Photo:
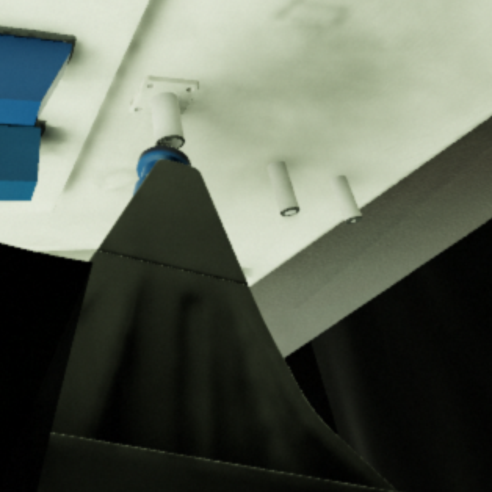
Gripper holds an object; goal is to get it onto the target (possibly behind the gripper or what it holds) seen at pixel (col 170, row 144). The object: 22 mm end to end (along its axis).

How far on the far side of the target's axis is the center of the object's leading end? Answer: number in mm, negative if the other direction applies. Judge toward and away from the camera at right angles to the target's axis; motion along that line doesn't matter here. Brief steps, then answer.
Leading end at (164, 163), target at (170, 144)
Gap along the axis ≈ 6.7 mm
Pushed straight on, it lands at (161, 141)
Its miss has a component of 4.8 px toward the camera
Scale that way ≈ 1.73 px/mm
Offset = 4.8 / 1.73 = 2.8 mm
Answer: -2.8
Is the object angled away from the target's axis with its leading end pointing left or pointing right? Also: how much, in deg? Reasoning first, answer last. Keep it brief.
Leading end at (164, 163)
10 mm back along its center line: (159, 194)
If it were straight, that would be at (169, 201)
The difference has a component of 8.7 px left
At about 4.01 px/mm, that's 8.7 / 4.01 = 2.2 mm
Its rear end leans asin(2.2 / 10) = 13° that way, so its leading end points right
Answer: Right, 13°
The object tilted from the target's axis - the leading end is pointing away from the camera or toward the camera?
Away
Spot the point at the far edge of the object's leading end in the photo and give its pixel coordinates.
(165, 182)
